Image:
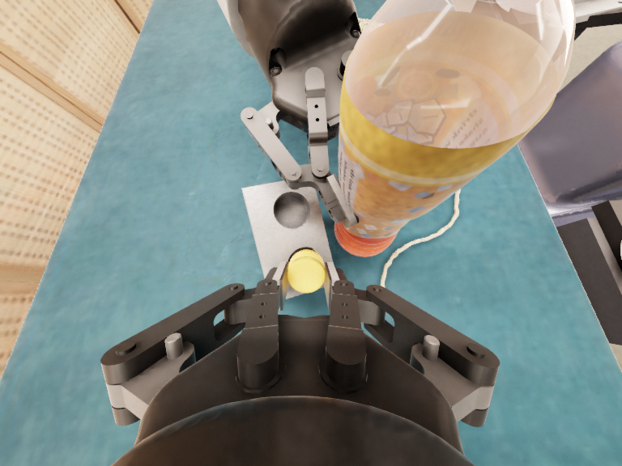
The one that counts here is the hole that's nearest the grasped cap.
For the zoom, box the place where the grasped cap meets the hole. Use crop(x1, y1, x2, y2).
crop(250, 220, 350, 320)
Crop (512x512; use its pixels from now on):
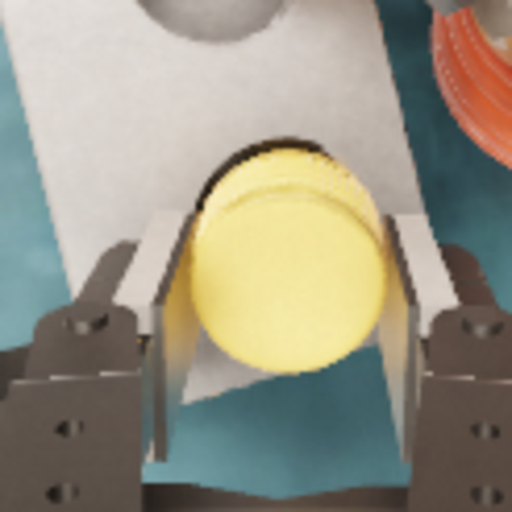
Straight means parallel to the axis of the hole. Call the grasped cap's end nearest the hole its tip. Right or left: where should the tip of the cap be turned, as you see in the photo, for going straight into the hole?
left
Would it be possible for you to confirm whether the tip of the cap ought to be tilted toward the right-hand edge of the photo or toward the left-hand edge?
It ought to be tilted toward the left-hand edge.
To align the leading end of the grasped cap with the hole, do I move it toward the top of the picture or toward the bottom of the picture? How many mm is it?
0 mm
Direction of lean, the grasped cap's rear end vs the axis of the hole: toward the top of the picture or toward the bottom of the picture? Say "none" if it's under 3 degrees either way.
Down
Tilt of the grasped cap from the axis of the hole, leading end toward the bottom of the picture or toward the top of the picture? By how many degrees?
Up, 10.8 degrees
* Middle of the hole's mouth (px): [285, 230]
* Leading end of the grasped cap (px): [290, 237]
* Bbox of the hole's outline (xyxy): [191, 137, 375, 324]
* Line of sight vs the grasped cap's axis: 19.9 degrees
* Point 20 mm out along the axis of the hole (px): [309, 250]
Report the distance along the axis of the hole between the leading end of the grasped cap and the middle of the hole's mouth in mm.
Unclear when looking along the axis: probably 0 to 18 mm. A side view would help.
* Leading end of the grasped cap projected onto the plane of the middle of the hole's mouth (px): [281, 230]
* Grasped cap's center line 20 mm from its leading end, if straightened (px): [316, 258]
